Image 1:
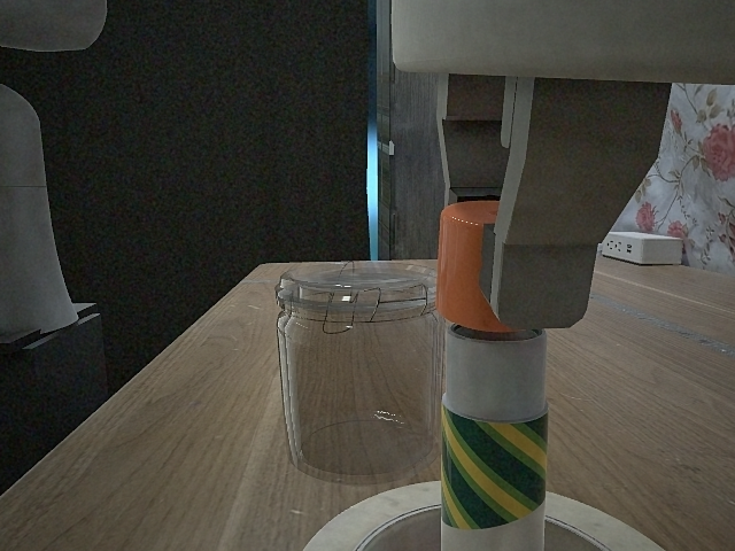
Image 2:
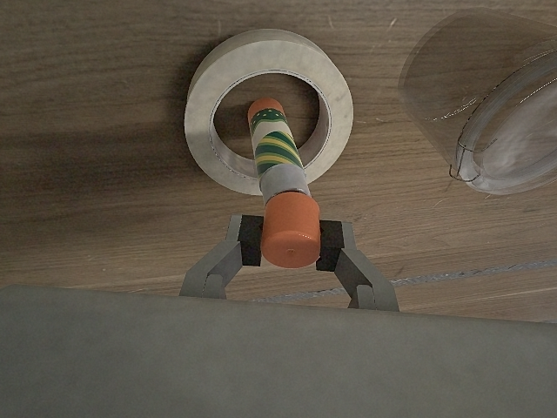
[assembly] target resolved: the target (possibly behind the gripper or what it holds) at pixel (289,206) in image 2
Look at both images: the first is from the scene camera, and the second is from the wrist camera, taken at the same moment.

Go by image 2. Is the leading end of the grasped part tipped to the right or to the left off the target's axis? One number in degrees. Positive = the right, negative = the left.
12
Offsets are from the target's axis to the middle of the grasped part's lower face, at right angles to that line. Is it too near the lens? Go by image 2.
Yes
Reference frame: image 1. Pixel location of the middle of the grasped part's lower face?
[489, 308]
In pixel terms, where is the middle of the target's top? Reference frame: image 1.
[495, 329]
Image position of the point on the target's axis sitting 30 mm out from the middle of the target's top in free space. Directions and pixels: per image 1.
[498, 207]
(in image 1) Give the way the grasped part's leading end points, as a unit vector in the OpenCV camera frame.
[-0.01, 0.93, 0.35]
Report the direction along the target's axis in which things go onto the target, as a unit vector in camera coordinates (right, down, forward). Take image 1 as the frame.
[0.02, 0.99, 0.15]
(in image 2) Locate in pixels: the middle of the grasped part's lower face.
[292, 212]
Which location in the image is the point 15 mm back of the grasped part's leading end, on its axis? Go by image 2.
[291, 235]
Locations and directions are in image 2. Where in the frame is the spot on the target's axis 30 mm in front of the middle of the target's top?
[301, 255]
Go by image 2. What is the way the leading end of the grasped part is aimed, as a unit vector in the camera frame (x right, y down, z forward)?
[0.06, -0.71, 0.70]
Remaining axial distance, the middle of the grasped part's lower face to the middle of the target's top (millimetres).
5 mm
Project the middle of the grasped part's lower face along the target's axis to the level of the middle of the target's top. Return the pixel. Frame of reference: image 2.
[290, 204]
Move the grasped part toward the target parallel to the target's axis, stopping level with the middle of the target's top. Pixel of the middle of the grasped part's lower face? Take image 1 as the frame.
[488, 328]
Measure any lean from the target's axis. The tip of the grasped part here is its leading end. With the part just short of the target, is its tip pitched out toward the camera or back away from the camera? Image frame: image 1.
Back away from the camera
